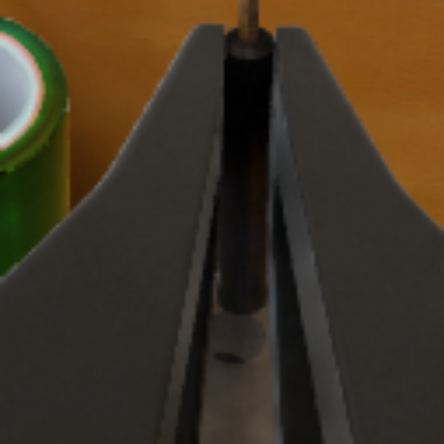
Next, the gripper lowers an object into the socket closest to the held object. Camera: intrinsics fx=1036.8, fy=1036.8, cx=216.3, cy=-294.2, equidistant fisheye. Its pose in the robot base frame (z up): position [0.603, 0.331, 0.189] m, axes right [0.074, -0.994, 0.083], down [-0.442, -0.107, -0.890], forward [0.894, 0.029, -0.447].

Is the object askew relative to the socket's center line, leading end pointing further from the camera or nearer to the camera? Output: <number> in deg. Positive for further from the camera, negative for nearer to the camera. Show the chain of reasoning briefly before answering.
Leading end at (242, 296)
30 mm back along its center line: (245, 146)
If it were straight, that would be at (269, 162)
The difference has a component of 13.2 px further from the camera
At about 6.74 px/mm, that's 13.2 / 6.74 = 2.0 mm
Its top leans asin(2.0 / 30) = 4° that way, so its leading end points nearer to the camera
Answer: -4
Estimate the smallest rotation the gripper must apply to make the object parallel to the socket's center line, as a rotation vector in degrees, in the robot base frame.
[5, -4, 0]
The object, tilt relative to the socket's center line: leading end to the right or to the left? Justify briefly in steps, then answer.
Leading end at (242, 296)
30 mm back along its center line: (245, 146)
If it were straight, that would be at (269, 162)
The difference has a component of 26.9 px to the left
At about 8.92 px/mm, that's 26.9 / 8.92 = 3.0 mm
Its top leans asin(3.0 / 30) = 6° that way, so its leading end points to the right
Answer: Right
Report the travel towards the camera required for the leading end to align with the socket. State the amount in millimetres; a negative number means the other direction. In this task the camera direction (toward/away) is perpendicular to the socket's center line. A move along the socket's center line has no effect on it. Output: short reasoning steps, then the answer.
Leading end at (242, 296), socket at (233, 336)
Gap along the axis ≈ 7.0 mm
Pushed straight in, it lands at (237, 321)
Its miss has a component of 15.9 px further from the camera
Scale that way ≈ 6.08 px/mm
Offset = 15.9 / 6.08 = 2.6 mm
Answer: +2.6
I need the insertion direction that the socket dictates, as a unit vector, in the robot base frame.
[0.00, 0.00, -1.00]
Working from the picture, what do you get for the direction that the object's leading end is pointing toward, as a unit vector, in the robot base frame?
[-0.08, -0.09, -0.99]
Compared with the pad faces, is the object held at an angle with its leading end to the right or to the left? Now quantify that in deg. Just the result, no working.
Right, 1 deg
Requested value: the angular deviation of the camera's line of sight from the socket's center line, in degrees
29 deg
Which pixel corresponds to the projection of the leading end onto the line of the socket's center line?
(238, 312)
